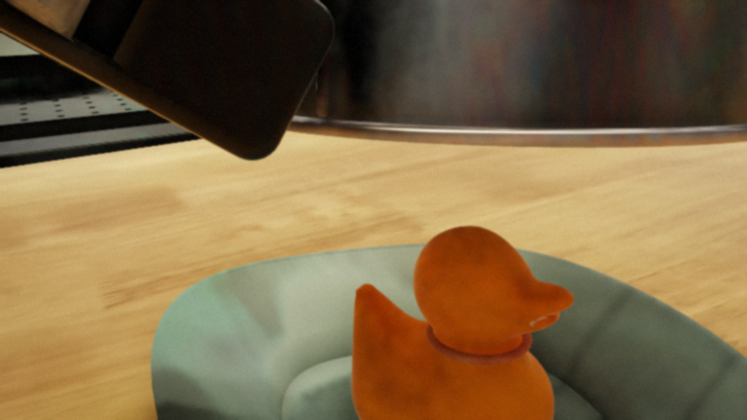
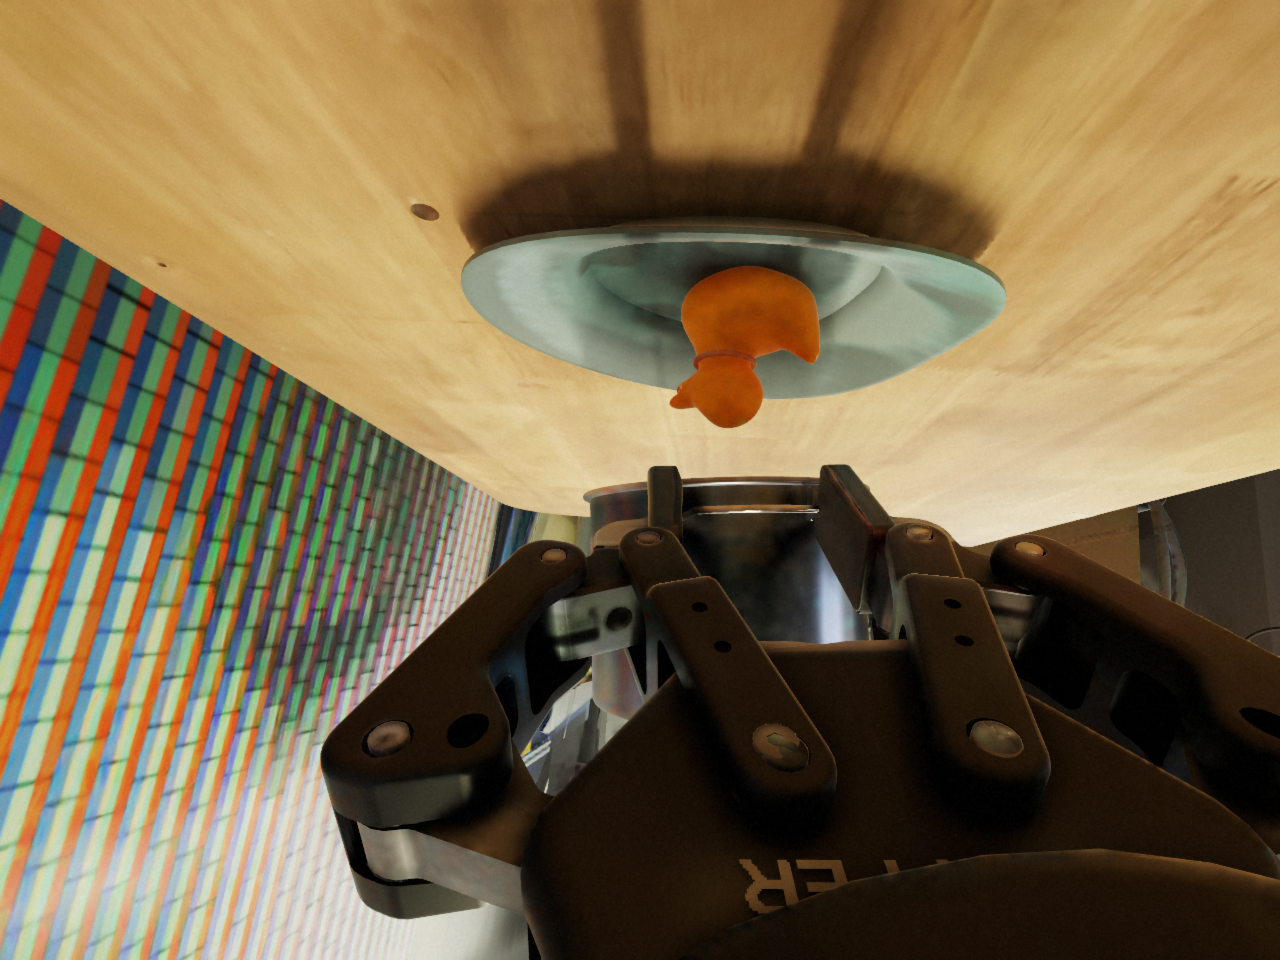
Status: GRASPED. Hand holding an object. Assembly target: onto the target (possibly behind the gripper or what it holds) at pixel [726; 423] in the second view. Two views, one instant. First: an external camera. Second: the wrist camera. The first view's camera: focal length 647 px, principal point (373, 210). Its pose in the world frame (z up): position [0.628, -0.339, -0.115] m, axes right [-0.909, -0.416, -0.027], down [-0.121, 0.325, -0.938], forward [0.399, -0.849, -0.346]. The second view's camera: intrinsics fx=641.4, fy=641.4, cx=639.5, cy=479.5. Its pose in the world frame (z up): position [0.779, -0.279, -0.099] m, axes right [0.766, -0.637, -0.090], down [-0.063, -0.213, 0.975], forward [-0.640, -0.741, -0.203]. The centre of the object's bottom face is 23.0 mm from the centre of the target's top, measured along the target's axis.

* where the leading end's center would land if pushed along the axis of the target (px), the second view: (726, 428)
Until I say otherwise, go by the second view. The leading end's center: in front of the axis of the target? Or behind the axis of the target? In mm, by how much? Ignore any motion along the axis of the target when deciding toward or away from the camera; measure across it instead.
behind, 6.2 mm
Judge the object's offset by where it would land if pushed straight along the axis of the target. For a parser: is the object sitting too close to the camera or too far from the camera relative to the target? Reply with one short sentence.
It is too far from the camera.
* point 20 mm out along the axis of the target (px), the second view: (723, 480)
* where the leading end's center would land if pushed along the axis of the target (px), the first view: (492, 228)
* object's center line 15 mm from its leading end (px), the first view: (500, 38)
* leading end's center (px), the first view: (497, 118)
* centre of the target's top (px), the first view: (469, 235)
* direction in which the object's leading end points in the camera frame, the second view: [-0.02, -0.99, 0.12]
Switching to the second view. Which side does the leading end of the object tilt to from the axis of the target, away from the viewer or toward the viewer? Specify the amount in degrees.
toward, 5°
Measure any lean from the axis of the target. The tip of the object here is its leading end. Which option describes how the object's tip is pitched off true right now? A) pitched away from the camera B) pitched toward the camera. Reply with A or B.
B
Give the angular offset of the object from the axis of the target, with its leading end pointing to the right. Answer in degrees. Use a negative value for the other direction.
-5
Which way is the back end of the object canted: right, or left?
It's canted right.
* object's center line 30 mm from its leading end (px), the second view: (725, 580)
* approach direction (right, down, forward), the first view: [0.03, 0.94, 0.35]
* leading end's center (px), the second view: (722, 492)
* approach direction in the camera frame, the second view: [0.09, -0.98, 0.20]
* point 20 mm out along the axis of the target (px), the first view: (472, 138)
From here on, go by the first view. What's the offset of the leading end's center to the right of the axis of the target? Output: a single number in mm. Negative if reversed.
4.7
